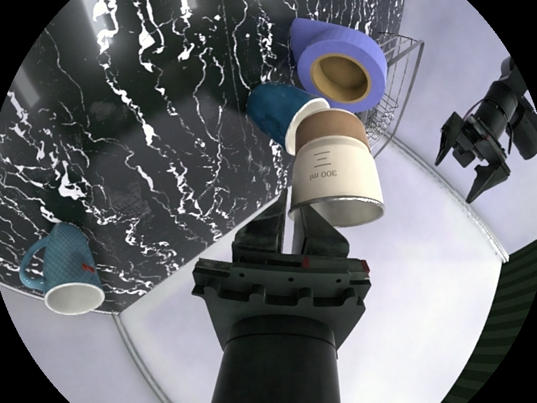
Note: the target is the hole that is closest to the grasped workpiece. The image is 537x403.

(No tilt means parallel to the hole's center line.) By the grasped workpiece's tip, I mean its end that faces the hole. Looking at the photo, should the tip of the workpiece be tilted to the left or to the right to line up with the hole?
To the right.
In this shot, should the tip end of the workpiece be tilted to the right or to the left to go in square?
It should be tilted to the right.
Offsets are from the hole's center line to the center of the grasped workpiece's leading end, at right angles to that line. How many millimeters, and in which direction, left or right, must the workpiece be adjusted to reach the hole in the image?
9 mm, left
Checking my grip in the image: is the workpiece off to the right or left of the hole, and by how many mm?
Right, 9 mm
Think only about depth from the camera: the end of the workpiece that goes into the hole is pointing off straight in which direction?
Away from the camera
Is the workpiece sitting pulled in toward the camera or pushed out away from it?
Pulled in toward the camera, 4 mm.
